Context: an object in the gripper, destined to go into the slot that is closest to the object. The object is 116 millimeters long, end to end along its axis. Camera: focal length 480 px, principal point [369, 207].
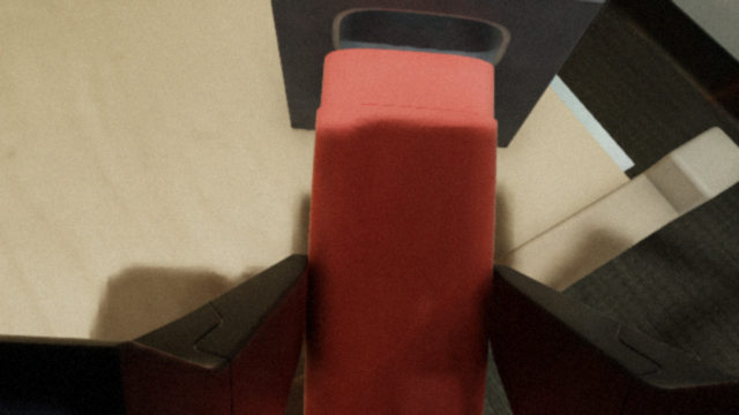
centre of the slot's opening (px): [419, 42]
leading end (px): [408, 68]
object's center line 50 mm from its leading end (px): [398, 274]
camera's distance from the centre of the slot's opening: 13.6 cm
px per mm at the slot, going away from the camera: 2.6
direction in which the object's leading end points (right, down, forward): [0.06, -0.98, 0.17]
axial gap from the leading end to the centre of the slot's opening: 13.6 mm
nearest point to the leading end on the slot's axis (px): [417, 84]
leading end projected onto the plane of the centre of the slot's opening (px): [410, 25]
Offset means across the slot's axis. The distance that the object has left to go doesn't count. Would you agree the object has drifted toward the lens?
Yes
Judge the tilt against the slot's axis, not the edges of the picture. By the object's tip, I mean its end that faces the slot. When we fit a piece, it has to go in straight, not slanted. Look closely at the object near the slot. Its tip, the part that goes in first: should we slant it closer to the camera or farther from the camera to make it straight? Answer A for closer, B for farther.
B
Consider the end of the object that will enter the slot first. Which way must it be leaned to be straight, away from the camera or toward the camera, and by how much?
Away from the camera, 12°
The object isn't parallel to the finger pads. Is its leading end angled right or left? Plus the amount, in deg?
0°
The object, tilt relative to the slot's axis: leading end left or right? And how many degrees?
0°
